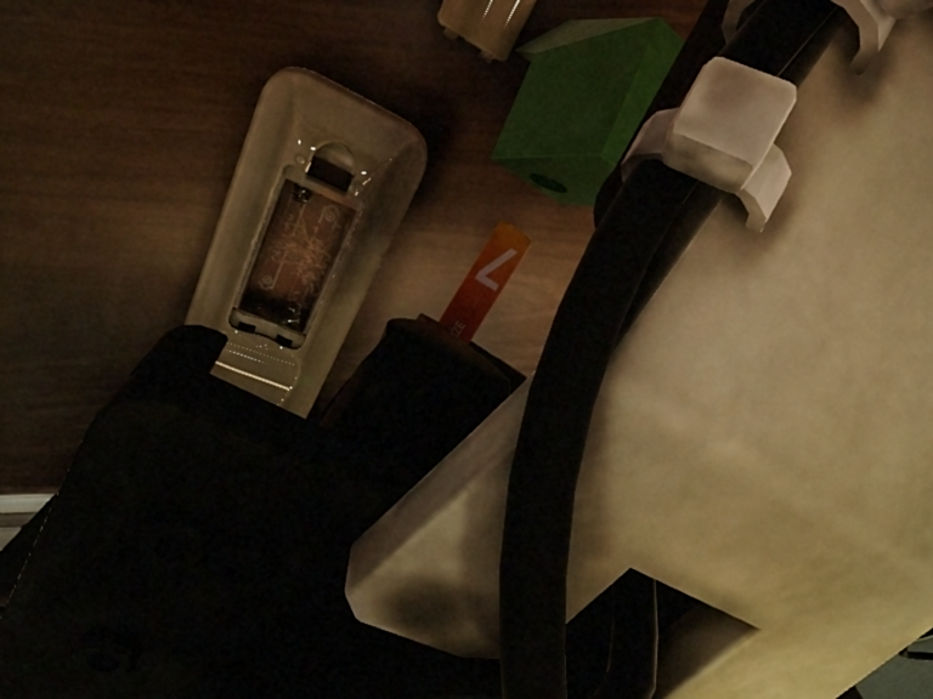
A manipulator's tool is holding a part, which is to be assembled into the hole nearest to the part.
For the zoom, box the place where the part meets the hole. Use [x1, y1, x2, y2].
[360, 110, 670, 420]
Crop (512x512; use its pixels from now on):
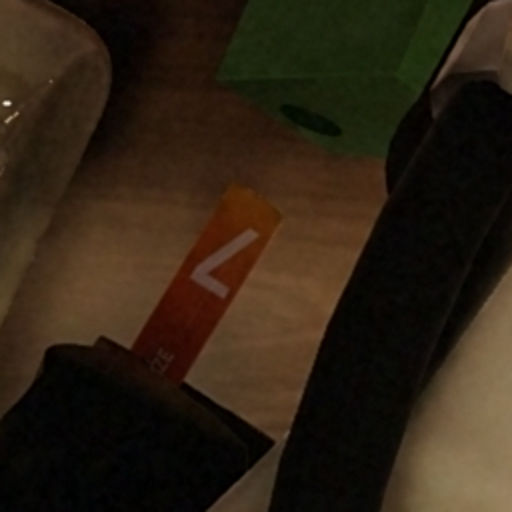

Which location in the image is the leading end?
(259, 199)

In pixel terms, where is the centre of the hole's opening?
(310, 120)

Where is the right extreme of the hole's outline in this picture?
(341, 134)

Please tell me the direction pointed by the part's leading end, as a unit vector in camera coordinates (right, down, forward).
[0.53, -0.84, -0.12]

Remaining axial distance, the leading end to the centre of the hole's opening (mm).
14.9 mm

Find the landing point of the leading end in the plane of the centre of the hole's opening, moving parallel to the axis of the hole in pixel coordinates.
(297, 111)

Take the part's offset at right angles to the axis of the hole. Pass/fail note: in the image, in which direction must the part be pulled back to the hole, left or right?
Right

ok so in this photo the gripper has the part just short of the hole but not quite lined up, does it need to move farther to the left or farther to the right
farther to the right

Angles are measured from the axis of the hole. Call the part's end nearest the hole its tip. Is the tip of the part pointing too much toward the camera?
Yes

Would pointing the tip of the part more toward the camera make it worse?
Yes

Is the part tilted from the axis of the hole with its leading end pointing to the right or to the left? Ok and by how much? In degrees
9° right

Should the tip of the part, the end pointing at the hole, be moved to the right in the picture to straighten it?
No
